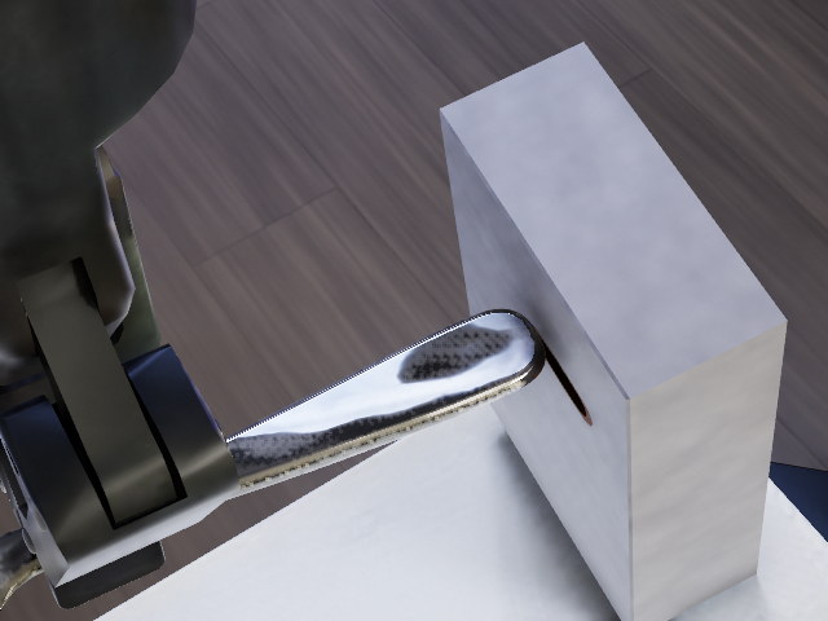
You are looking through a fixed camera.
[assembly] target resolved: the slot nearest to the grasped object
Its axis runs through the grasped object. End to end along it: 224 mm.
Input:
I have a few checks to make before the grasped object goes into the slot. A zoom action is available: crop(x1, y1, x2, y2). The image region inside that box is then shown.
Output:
crop(250, 180, 660, 590)
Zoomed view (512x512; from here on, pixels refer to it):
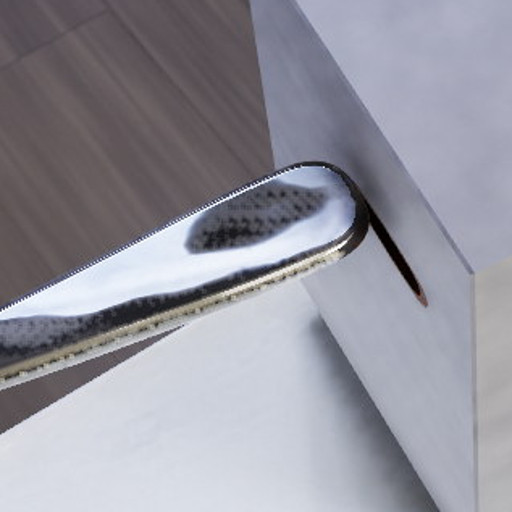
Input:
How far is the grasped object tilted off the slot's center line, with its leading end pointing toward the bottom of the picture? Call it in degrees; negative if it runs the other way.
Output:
2.1
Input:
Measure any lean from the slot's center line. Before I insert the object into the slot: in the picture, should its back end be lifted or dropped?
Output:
Dropped
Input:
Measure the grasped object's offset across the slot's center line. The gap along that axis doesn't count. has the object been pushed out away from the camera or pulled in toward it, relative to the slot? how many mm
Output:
pulled in toward the camera, 2.6 mm
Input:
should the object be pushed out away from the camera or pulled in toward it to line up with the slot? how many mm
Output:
pushed out away from the camera, 2.6 mm
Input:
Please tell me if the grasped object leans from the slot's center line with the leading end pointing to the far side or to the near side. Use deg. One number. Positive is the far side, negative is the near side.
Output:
1.9
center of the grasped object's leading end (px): [359, 191]
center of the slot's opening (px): [388, 243]
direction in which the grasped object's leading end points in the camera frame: [0.90, -0.39, 0.18]
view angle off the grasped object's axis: 76.3°
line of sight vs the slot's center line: 78.1°
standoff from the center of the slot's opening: 1.1 mm
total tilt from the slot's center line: 2.8°
